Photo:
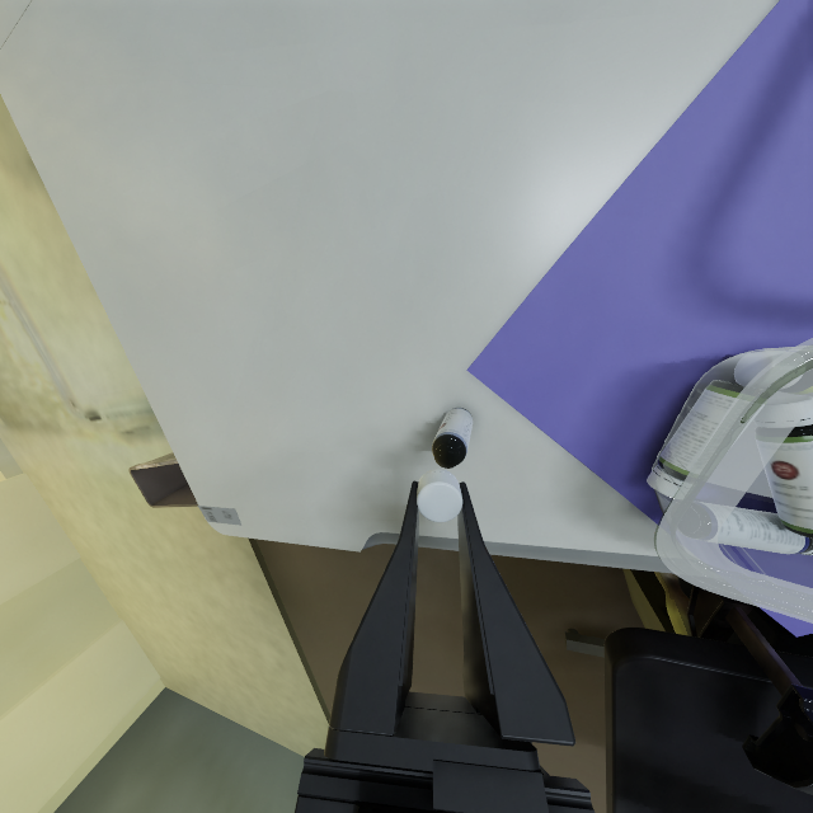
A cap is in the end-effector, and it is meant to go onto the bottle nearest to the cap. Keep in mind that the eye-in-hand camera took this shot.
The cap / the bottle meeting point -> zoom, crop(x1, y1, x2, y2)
crop(390, 410, 520, 540)
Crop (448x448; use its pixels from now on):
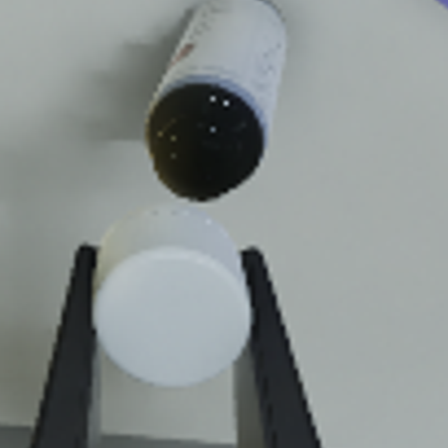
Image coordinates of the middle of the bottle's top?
(195, 163)
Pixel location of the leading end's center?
(167, 267)
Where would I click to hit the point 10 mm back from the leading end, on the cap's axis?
(170, 306)
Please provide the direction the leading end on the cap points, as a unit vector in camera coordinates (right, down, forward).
[0.08, -0.23, 0.97]
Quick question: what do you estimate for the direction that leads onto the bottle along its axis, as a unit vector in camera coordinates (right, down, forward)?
[0.31, -0.31, 0.90]
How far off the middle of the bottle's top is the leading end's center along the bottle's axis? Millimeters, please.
35 mm
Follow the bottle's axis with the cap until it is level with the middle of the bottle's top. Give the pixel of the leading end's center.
(204, 153)
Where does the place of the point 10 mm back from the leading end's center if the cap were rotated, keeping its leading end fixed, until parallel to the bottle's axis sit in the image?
(153, 310)
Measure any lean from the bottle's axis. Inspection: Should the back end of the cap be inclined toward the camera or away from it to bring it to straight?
The back end should be inclined 9° away from the camera.
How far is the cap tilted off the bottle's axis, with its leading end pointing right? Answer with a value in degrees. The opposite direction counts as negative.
-12
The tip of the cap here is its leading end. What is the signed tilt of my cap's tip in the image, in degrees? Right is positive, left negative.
-12°
